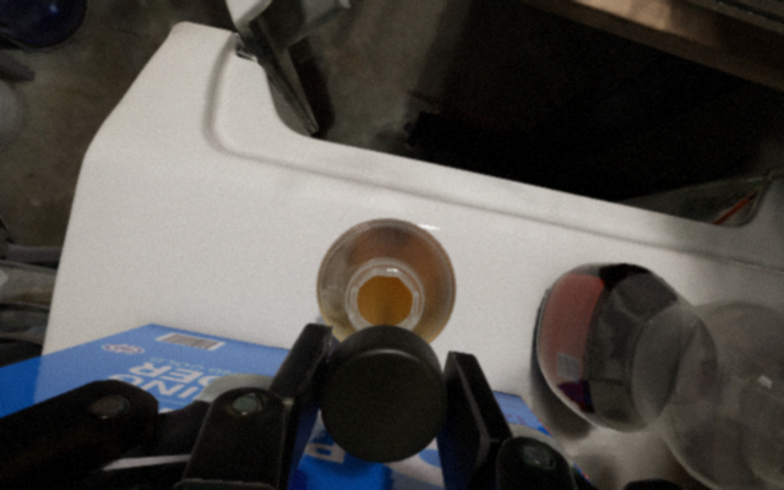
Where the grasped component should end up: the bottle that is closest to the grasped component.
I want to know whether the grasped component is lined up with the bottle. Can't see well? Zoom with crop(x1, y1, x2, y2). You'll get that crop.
crop(260, 190, 560, 490)
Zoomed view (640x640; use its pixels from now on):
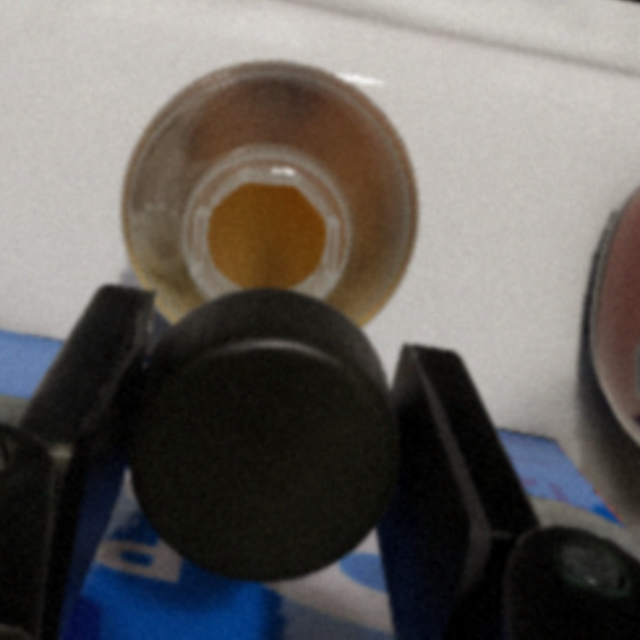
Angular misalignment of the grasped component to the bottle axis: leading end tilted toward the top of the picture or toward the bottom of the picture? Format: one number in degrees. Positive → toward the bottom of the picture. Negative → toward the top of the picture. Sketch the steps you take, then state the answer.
Leading end at (264, 406)
10 mm back along its center line: (264, 449)
If it were straight, that would be at (262, 433)
The difference has a component of 16.5 px toward the bottom of the picture
At about 9.24 px/mm, that's 16.5 / 9.24 = 1.8 mm
Its rear end leans asin(1.8 / 10) = 10° that way, so its leading end points toward the top of the picture
So: -10
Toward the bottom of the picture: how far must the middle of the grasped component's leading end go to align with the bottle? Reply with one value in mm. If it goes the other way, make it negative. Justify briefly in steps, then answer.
Leading end at (264, 406), bottle at (265, 248)
Gap along the axis ≈ 35.9 mm
Pushed straight on, it lands at (269, 339)
Its miss has a component of 90.7 px toward the bottom of the picture
Scale that way ≈ 6.37 px/mm
Offset = 90.7 / 6.37 = 14.2 mm
So: -14.2
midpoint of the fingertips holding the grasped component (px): (268, 384)
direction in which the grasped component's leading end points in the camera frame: [-0.01, -0.17, 0.99]
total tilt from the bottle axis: 10°
